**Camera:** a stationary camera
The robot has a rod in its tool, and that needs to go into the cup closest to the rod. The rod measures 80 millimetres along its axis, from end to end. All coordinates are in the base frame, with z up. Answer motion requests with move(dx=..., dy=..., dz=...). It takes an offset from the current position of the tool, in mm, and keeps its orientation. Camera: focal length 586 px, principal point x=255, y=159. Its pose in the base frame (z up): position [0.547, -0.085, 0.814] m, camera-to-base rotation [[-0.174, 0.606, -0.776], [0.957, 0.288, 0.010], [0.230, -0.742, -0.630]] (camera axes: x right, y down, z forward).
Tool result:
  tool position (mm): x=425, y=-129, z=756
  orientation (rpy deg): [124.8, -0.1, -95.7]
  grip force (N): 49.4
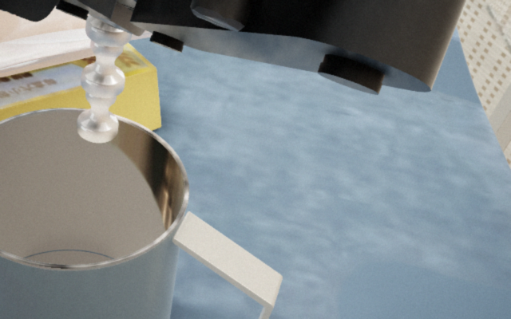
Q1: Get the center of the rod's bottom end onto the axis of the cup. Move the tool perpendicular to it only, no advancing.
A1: move(dx=11, dy=-1, dz=0)

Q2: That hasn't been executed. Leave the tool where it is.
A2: move(dx=0, dy=0, dz=0)
